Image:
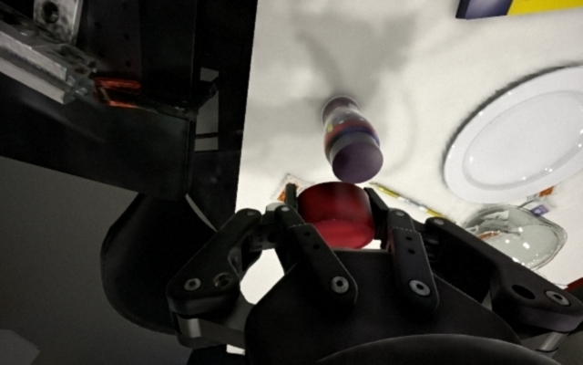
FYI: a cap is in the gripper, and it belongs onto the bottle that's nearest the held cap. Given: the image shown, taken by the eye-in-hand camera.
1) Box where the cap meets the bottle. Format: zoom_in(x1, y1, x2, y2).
zoom_in(230, 110, 440, 320)
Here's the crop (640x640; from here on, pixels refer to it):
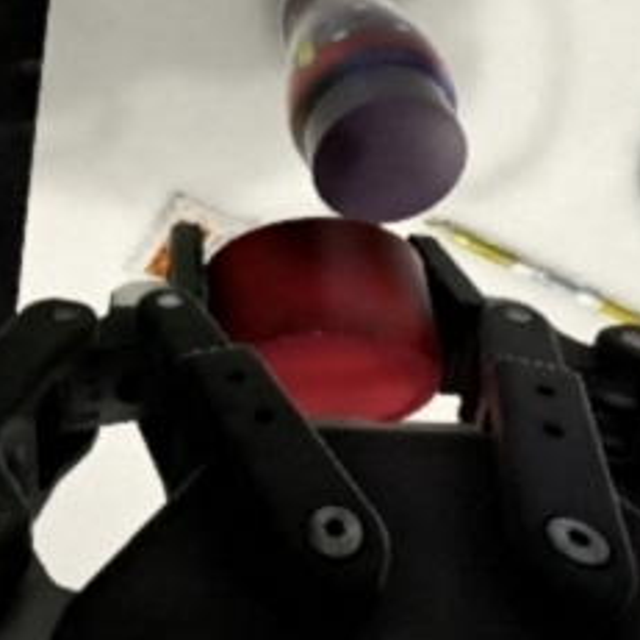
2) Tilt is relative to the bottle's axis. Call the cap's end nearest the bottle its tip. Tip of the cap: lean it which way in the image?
Left
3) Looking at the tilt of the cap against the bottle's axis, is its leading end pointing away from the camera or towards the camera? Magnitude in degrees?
11 degrees towards
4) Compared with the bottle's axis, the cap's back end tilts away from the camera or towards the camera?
Away
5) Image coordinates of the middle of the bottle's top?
[388, 165]
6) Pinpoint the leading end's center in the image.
[308, 285]
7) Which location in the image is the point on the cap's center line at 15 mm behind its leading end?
[312, 341]
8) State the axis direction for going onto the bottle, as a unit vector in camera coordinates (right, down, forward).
[0.03, -0.62, 0.79]
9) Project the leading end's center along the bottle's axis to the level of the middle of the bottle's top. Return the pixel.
[292, 187]
